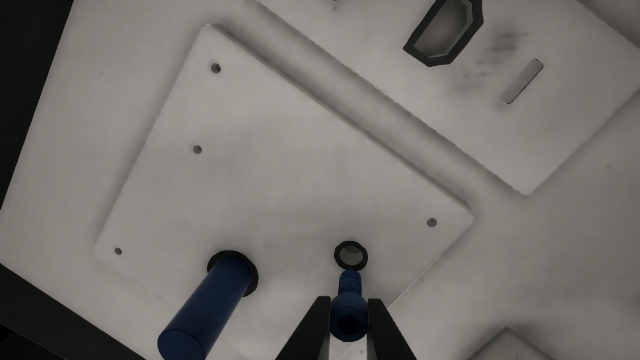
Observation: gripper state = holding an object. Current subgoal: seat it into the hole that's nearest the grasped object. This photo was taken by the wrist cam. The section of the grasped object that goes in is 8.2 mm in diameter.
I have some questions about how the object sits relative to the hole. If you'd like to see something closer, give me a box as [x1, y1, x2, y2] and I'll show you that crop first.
[290, 210, 430, 350]
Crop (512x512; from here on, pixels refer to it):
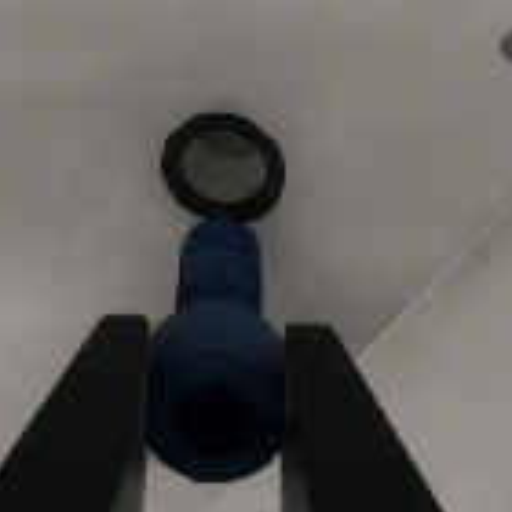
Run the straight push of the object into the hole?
No. Tilt the object's rear end 4 deg left and 6 deg farther from the camera, pivoting on its leading end. Move the object 1.4 mm left and 7.7 mm closer to the camera. Then slide it straight in.
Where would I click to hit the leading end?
[220, 250]
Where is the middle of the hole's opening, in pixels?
[222, 169]
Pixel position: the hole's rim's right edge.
[265, 178]
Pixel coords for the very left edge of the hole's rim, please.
[179, 160]
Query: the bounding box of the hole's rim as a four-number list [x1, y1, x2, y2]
[179, 130, 265, 207]
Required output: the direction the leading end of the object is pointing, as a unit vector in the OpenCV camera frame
[0.10, -0.25, 0.96]
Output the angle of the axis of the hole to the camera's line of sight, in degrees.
31
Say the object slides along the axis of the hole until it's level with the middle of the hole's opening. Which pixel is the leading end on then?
[223, 236]
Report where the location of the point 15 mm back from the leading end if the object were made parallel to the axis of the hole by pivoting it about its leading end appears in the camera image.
[203, 342]
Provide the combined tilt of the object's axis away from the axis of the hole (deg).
7
